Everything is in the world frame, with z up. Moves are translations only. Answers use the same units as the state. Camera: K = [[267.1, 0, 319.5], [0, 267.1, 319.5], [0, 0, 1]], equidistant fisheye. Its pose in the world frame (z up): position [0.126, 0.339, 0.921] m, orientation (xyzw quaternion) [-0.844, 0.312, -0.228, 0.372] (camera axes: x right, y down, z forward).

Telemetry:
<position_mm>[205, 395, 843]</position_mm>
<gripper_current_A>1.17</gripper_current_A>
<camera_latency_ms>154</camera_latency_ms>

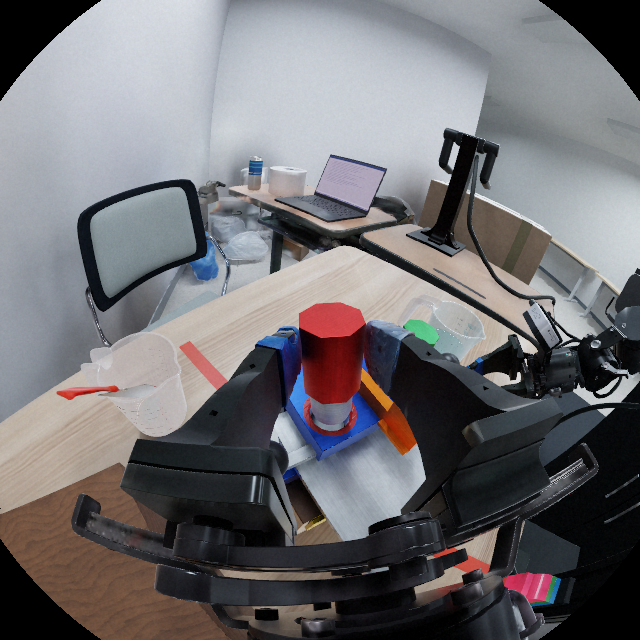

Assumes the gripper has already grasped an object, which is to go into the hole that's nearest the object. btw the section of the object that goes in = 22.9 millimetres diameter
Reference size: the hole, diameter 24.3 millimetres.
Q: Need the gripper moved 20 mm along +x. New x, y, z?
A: [225, 395, 843]
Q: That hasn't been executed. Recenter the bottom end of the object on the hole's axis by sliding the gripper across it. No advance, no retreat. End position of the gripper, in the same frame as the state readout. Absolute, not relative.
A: [207, 396, 843]
